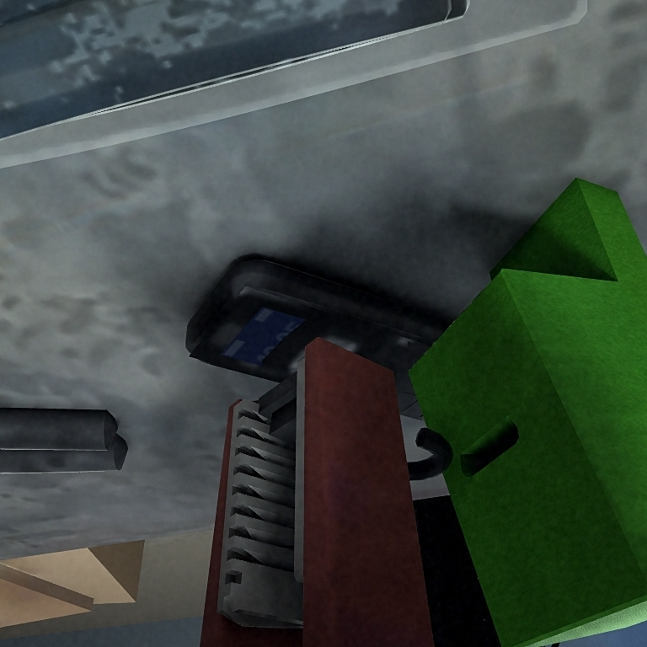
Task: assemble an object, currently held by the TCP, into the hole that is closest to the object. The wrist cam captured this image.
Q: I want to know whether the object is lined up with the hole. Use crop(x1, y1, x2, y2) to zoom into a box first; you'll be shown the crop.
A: crop(130, 247, 530, 647)
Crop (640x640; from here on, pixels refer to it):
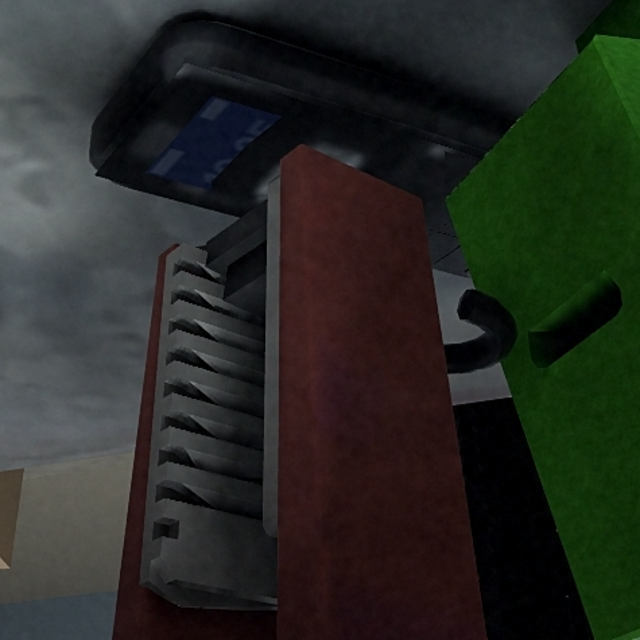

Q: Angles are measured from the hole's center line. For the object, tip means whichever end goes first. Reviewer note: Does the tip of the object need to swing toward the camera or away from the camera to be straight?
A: The tip needs to swing 7° toward the camera.

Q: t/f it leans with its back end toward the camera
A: true

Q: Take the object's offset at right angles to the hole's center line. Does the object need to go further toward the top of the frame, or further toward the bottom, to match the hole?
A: Further toward the top

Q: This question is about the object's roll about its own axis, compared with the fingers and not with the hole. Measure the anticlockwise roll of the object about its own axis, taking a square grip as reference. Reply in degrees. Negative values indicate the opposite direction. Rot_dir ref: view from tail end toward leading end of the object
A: -2

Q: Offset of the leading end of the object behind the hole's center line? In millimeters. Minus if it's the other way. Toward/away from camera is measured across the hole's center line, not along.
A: 8.5

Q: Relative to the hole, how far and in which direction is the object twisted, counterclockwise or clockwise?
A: It's twisted 4° clockwise.

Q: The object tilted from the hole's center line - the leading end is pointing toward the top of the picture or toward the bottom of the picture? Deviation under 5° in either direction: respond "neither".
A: Down

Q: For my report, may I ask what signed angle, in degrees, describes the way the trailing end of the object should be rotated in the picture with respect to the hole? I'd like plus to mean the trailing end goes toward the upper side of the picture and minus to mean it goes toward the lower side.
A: -22°
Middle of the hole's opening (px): (572, 322)
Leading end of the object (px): (495, 357)
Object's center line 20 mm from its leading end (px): (387, 304)
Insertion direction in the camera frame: [0.89, 0.05, 0.45]
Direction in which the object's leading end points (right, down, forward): [0.79, 0.45, 0.43]
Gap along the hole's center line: 7.0 mm
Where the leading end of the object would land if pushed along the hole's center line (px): (535, 355)
